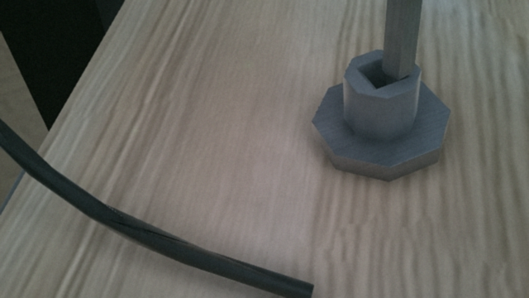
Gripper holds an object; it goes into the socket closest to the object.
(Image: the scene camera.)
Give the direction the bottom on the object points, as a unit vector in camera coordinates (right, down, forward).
[0.07, 0.76, 0.64]
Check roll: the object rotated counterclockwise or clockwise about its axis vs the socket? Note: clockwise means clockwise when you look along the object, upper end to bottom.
Counterclockwise
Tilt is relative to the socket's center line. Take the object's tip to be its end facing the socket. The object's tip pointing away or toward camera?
toward
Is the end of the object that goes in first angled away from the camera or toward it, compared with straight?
toward
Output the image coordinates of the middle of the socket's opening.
(382, 72)
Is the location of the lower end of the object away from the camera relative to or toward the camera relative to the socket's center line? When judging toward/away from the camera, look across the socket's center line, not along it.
Toward
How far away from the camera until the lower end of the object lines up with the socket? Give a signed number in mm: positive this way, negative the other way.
+1.8
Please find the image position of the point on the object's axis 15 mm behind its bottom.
(401, 32)
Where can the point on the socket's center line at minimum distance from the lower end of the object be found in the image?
(382, 70)
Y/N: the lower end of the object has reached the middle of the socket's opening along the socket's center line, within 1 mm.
Yes
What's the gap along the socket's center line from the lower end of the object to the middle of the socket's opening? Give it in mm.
1.0 mm
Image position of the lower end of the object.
(397, 73)
